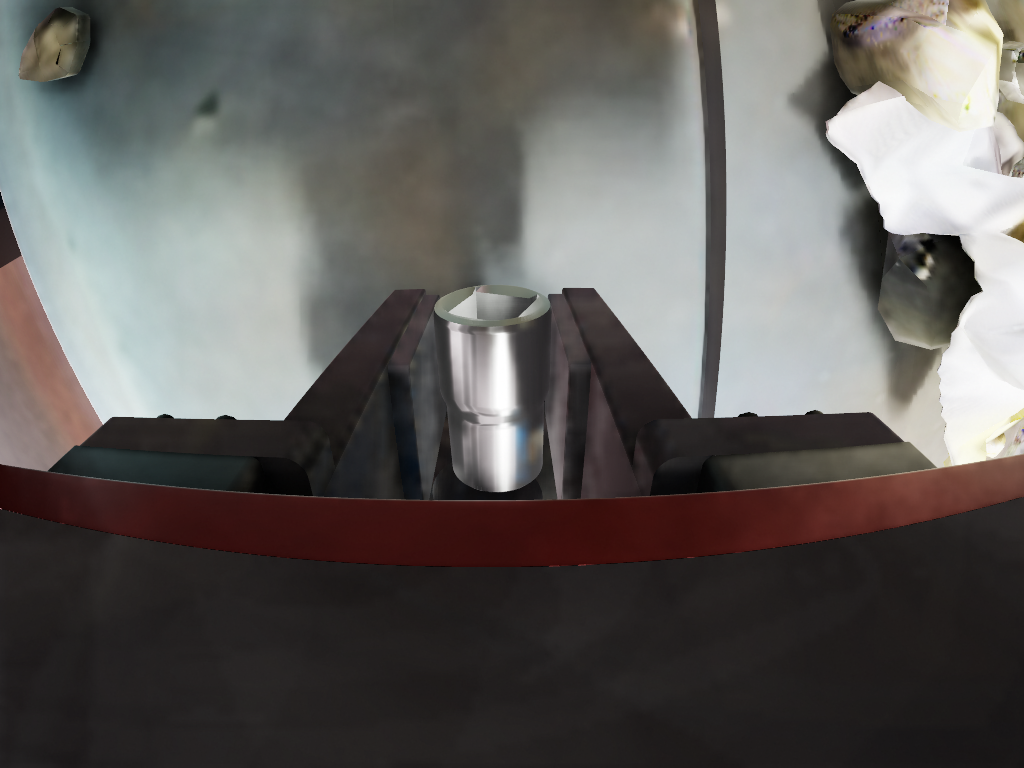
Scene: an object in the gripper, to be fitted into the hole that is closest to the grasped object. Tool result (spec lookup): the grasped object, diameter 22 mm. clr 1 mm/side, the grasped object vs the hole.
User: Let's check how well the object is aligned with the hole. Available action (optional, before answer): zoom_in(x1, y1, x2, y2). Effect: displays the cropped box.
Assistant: zoom_in(310, 220, 700, 610)
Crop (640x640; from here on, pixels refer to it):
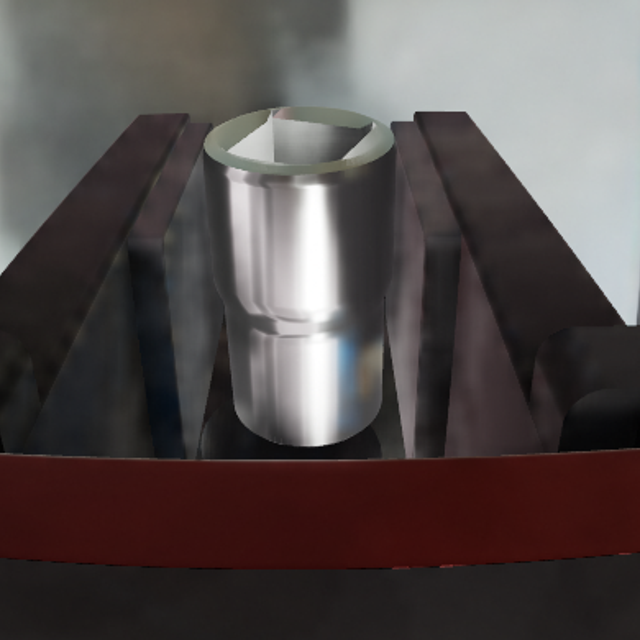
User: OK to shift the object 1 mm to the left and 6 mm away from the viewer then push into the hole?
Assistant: Not yet. That move goes the wrong way. Tilt the object's back end 8° to the right and 3° toward the viewer, pivoting on its leading end. Move the object 1 mm to the left and 6 mm toward the viewer. Then slide it straight in.
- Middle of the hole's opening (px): [292, 446]
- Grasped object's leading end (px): [308, 401]
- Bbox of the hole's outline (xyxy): [200, 386, 381, 516]
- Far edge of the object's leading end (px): [314, 359]
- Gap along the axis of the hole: 3 mm
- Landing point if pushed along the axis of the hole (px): [305, 418]
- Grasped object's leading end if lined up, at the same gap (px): [294, 429]
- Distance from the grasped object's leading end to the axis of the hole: 6 mm
